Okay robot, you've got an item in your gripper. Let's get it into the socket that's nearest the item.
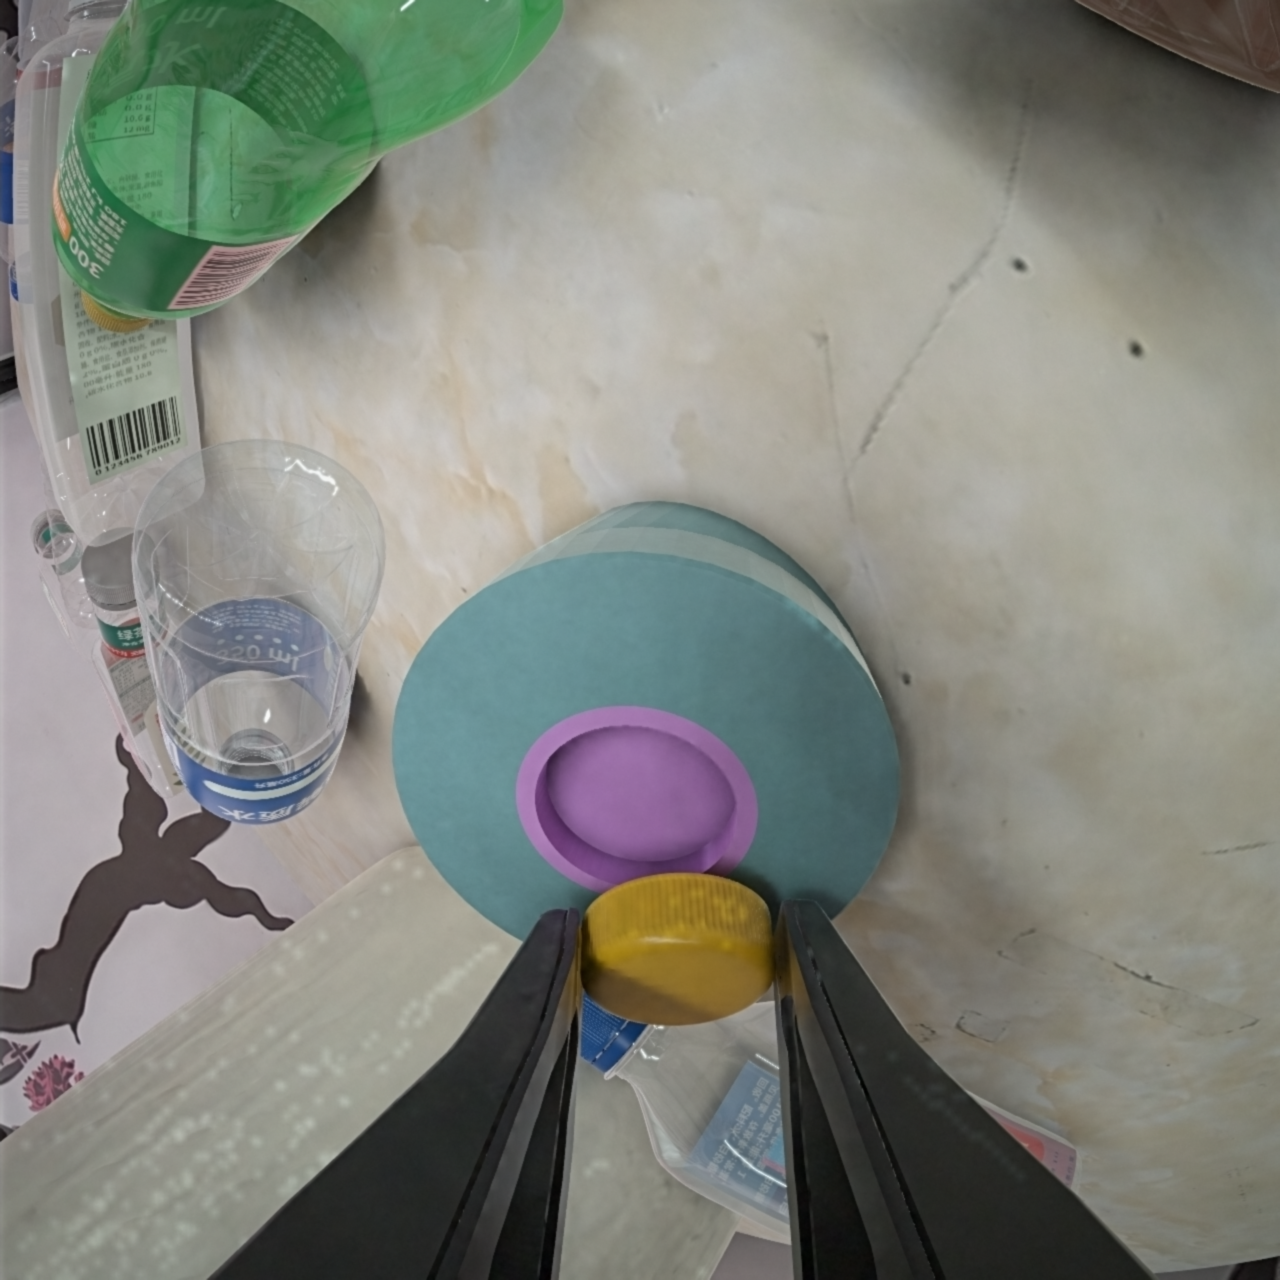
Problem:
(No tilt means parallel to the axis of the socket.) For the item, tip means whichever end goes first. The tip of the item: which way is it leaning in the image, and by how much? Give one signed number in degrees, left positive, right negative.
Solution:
8.3°
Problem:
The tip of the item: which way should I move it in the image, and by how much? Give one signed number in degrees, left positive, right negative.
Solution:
-8.3°
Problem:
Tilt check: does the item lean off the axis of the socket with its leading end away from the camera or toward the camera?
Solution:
toward
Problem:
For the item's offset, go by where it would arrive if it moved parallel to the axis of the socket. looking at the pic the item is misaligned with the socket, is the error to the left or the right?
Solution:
to the right
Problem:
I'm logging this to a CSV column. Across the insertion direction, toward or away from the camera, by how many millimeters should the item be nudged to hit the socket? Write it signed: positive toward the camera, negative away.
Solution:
17.1
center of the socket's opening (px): (634, 814)
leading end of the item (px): (676, 929)
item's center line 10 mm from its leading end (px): (678, 982)
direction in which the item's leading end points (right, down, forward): [0.00, -0.51, 0.86]
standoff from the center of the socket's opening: 6.3 mm
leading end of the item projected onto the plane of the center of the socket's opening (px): (679, 902)
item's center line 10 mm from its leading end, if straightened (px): (670, 977)
